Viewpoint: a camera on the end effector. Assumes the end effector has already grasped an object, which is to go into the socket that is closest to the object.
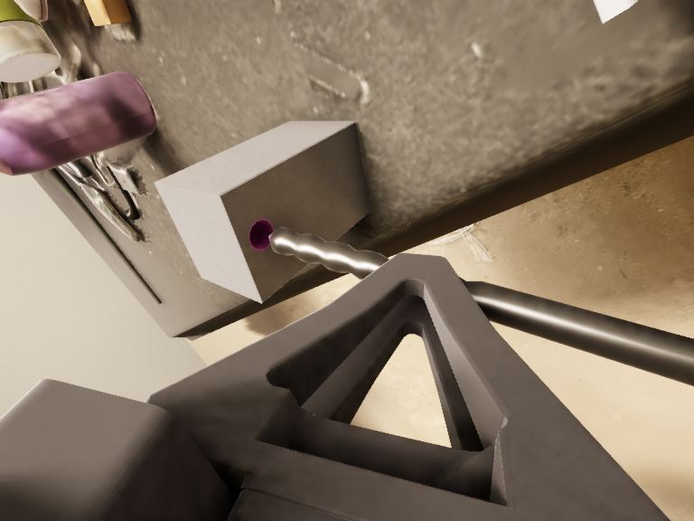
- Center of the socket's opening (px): (261, 234)
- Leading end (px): (268, 236)
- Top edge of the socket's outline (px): (265, 220)
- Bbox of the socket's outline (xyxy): [249, 220, 272, 249]
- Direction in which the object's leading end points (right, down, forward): [-0.84, -0.25, 0.48]
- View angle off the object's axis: 48.8 deg
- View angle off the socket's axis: 42.0 deg
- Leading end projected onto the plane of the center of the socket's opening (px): (256, 233)

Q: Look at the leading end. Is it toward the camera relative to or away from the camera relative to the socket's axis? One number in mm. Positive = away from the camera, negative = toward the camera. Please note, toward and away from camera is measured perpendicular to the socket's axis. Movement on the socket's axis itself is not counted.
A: -3.0

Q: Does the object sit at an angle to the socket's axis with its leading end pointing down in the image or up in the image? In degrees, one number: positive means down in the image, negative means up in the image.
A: -1.2

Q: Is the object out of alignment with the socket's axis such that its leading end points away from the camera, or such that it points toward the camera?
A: Toward
